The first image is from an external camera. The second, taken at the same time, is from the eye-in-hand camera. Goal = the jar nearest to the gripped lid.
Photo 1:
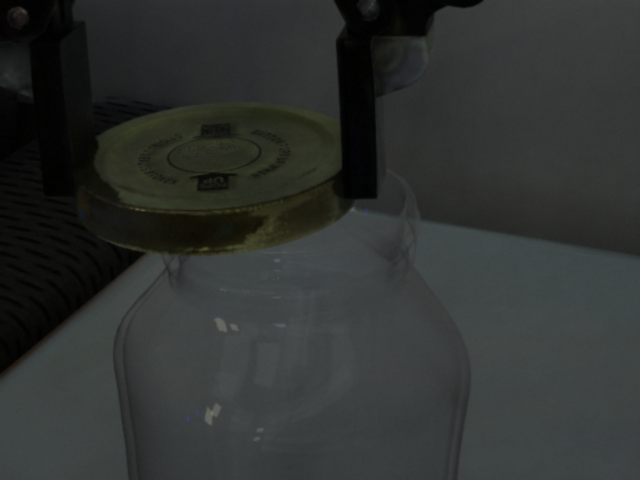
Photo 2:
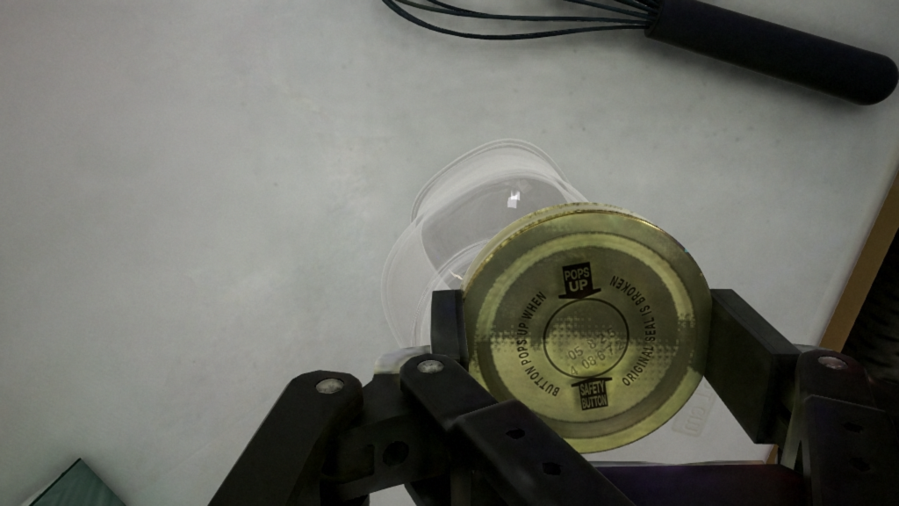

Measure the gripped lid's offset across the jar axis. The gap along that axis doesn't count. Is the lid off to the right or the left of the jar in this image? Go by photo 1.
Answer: The left
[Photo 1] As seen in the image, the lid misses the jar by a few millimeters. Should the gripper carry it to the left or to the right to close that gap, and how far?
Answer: To the right, 15.8 mm
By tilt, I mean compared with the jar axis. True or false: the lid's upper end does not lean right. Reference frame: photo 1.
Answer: true
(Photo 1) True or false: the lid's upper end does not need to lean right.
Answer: false
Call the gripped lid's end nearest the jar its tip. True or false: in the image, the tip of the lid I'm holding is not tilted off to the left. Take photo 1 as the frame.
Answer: True
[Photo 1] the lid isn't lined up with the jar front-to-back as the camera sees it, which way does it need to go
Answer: back, away from the camera
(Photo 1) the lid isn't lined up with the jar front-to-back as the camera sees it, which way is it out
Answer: forward, toward the camera
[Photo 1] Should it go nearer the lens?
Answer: No
